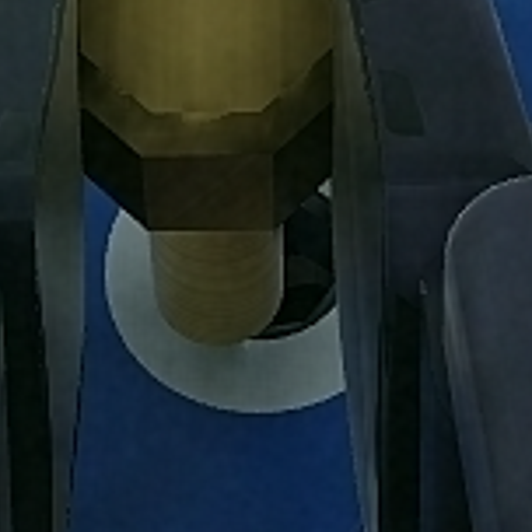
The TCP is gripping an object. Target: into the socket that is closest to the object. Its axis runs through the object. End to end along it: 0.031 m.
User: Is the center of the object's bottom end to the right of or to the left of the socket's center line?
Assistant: Left
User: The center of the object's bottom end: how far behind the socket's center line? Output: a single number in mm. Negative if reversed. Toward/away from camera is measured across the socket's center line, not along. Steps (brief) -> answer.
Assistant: Bottom at [218, 301], socket at [264, 255]
Gap along the axis ≈ 2.6 mm
Pushed straight in, it lands at [225, 322]
Its miss has a component of 52.7 px toward the viewer
Scale that way ≈ 14.24 px/mm
Offset = 52.7 / 14.24 = 3.7 mm
=> -3.7
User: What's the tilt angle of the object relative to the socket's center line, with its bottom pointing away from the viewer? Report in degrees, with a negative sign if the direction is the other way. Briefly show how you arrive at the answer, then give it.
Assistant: Bottom at [218, 301]
30 mm back along its center line: [205, 14]
If it were straight, that would be at [128, 14]
The difference has a component of 19.5 px toward the viewer
At about 15.32 px/mm, that's 19.5 / 15.32 = 1.3 mm
Its tail end leans asin(1.3 / 30) = 2° that way, so its bottom points away from the viewer
=> 2
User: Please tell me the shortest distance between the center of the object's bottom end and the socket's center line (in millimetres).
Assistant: 5.1
